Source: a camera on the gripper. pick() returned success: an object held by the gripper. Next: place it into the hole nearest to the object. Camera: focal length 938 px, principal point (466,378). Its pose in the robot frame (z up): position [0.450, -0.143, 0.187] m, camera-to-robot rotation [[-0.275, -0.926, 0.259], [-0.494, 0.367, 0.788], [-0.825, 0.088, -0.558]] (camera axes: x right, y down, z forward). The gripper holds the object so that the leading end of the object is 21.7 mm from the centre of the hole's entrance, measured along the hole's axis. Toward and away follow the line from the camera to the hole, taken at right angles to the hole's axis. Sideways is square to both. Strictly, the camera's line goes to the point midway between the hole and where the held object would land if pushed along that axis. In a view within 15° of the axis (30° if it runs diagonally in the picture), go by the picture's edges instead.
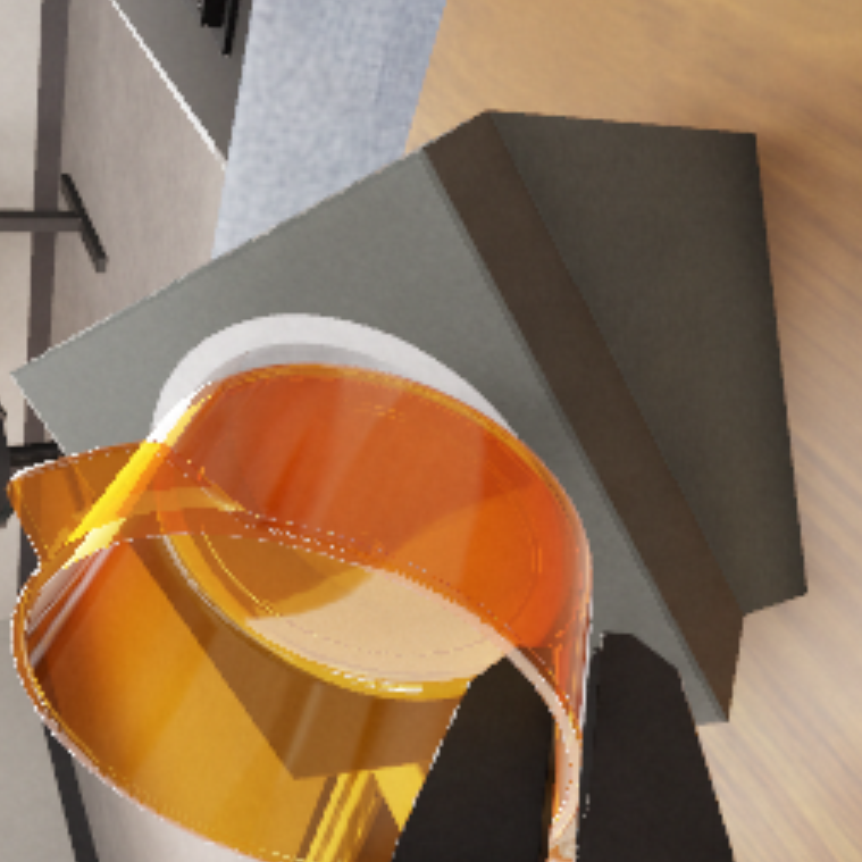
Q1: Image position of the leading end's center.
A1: (364,541)
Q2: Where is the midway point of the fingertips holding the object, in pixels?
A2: (573,686)
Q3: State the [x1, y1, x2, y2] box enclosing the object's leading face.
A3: [151, 356, 588, 681]
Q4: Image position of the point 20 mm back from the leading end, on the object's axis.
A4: (329,631)
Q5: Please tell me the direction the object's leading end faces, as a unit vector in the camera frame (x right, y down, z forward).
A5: [0.19, -0.58, 0.79]
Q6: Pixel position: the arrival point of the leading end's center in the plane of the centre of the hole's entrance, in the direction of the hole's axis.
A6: (412,476)
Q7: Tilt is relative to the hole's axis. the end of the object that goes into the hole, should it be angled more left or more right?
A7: right
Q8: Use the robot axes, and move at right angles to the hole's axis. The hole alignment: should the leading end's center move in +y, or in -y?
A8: +y
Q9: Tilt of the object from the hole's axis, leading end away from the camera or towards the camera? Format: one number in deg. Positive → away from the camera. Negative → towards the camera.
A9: -3
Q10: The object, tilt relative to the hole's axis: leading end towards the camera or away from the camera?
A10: towards
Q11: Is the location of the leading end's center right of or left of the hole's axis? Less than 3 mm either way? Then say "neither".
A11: right
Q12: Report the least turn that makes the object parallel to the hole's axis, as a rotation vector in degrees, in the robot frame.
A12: [-2, 12, 4]
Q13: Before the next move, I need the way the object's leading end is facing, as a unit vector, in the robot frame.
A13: [0.69, 0.31, -0.65]
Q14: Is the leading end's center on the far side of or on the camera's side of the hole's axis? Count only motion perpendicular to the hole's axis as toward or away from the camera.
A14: camera's side
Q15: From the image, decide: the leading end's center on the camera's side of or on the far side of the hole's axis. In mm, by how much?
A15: 21.8 mm to the camera's side
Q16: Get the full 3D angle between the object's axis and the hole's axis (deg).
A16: 13
